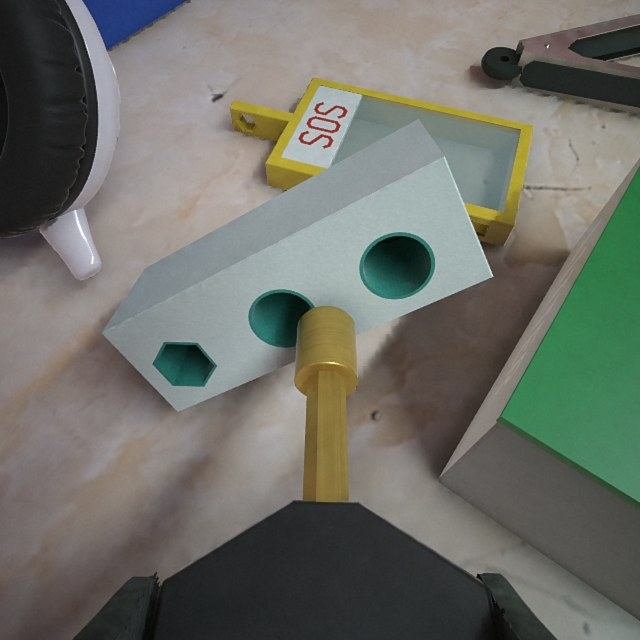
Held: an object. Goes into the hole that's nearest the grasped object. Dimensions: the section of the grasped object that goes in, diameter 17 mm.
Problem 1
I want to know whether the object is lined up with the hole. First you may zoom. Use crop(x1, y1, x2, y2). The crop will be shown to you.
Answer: crop(170, 240, 430, 500)
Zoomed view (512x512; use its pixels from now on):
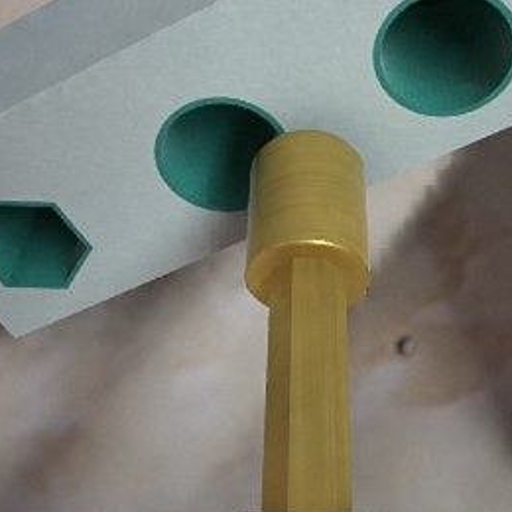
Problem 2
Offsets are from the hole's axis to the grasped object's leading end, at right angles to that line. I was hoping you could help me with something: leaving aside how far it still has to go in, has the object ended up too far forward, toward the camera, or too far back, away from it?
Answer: forward
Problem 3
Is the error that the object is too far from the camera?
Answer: No
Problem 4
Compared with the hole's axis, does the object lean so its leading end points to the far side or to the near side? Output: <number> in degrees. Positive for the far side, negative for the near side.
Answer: -12
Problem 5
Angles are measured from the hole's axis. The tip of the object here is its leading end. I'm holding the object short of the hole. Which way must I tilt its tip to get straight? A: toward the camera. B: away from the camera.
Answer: B
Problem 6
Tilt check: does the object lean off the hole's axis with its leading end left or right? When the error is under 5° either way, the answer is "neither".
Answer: neither
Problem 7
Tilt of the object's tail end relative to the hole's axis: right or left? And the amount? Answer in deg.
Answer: right, 1°
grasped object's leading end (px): (308, 163)
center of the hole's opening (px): (223, 156)
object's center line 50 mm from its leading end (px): (306, 478)
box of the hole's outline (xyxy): [161, 103, 285, 206]
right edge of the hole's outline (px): (285, 161)
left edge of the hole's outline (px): (161, 151)
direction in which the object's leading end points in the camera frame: [0.01, -0.72, 0.70]
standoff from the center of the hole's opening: 2.0 mm
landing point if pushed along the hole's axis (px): (308, 156)
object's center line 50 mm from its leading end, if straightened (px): (305, 424)
